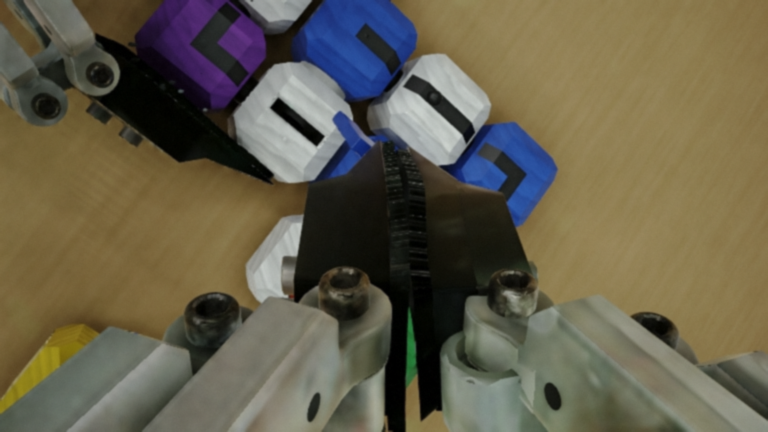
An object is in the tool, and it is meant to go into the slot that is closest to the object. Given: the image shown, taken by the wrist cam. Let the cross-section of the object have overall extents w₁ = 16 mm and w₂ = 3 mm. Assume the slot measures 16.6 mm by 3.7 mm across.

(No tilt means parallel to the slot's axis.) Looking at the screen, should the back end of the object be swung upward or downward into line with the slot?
upward
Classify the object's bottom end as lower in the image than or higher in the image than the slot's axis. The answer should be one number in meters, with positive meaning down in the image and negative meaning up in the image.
0.0038
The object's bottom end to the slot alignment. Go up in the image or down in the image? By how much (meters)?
0.0038 m up
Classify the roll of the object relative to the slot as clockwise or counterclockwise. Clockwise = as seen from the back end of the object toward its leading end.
Counterclockwise
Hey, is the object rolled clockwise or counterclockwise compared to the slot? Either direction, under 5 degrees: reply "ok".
ok
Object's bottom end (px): (357, 132)
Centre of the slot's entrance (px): (298, 122)
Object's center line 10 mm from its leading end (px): (368, 145)
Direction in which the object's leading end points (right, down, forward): [-0.27, -0.42, 0.86]
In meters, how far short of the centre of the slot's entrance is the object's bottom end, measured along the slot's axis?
Unclear when looking along the axis: roughly 0.0250 to 0.0440 m. A side view would settle it.
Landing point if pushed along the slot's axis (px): (326, 136)
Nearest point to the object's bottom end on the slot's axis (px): (324, 115)
